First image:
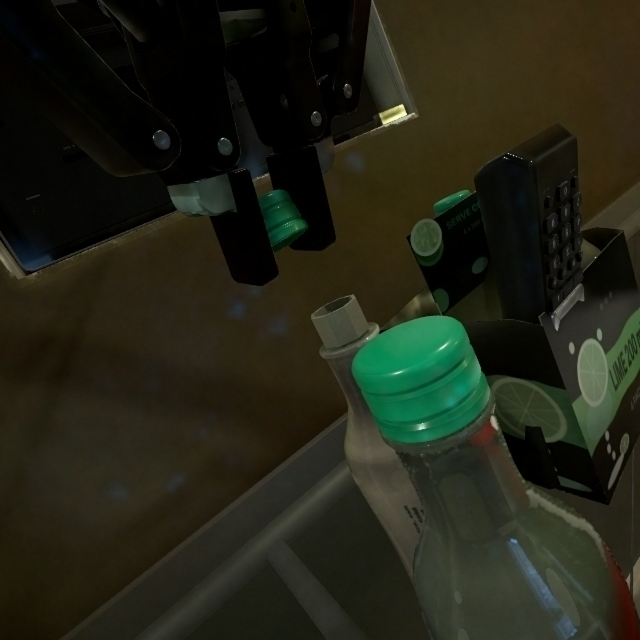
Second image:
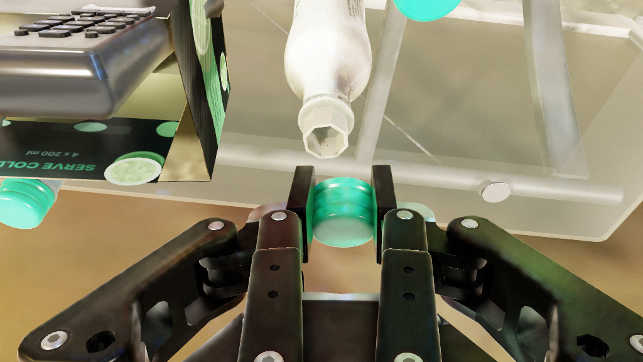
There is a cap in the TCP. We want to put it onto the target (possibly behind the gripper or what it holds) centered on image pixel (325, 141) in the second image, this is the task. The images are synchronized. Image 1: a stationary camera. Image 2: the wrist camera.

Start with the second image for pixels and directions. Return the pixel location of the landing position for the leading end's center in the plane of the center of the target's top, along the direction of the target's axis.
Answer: x=342, y=147
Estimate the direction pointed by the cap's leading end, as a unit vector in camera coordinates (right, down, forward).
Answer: [0.03, -0.80, 0.60]
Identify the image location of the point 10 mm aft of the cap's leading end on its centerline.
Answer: x=343, y=217
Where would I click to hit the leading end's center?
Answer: x=342, y=195
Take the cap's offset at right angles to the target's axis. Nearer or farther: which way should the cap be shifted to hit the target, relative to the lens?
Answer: Nearer
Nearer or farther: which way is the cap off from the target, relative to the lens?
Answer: Farther
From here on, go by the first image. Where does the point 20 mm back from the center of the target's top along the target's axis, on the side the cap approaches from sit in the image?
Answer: x=310, y=260
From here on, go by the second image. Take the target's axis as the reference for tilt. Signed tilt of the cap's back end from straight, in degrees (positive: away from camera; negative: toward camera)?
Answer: +10°
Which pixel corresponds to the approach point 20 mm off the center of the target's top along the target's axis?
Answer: x=324, y=172
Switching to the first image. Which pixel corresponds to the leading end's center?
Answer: x=280, y=245
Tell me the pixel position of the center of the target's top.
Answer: x=332, y=306
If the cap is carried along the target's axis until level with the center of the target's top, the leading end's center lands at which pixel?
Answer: x=315, y=316
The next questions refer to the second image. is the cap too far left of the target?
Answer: no
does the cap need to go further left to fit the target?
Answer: yes
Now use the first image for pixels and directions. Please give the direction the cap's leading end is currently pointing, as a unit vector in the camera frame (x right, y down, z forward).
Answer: [0.52, 0.85, 0.09]
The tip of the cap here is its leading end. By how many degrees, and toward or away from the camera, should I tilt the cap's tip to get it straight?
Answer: 8 degrees, away from the camera.
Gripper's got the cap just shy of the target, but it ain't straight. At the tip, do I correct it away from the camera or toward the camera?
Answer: Away
